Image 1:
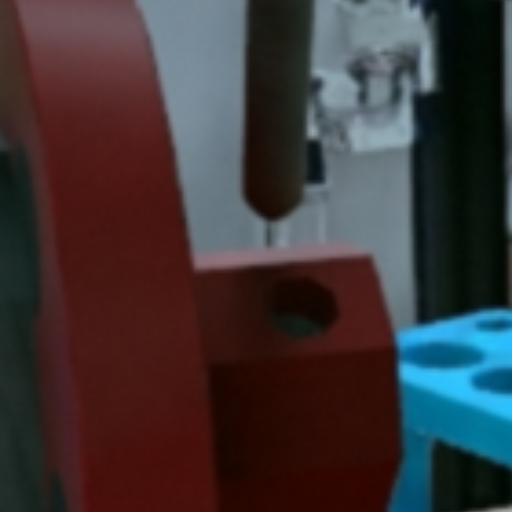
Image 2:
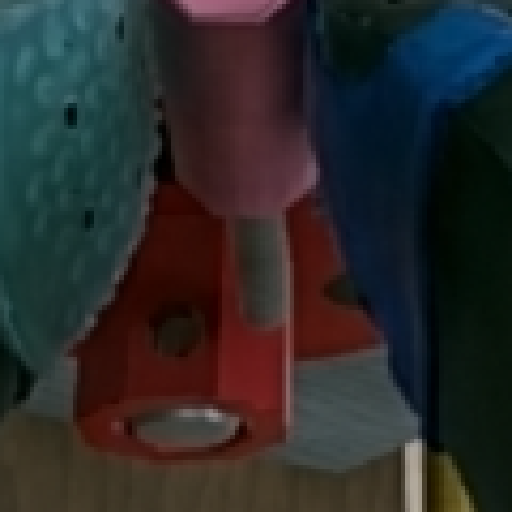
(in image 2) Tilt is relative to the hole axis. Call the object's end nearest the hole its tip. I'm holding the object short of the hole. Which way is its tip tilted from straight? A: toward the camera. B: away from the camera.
A

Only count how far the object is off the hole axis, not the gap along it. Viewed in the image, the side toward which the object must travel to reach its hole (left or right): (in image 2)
Left

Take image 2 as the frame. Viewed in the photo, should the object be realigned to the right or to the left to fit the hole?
Left

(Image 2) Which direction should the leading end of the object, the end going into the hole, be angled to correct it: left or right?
right

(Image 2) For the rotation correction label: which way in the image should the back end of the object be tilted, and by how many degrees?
Left, 2°
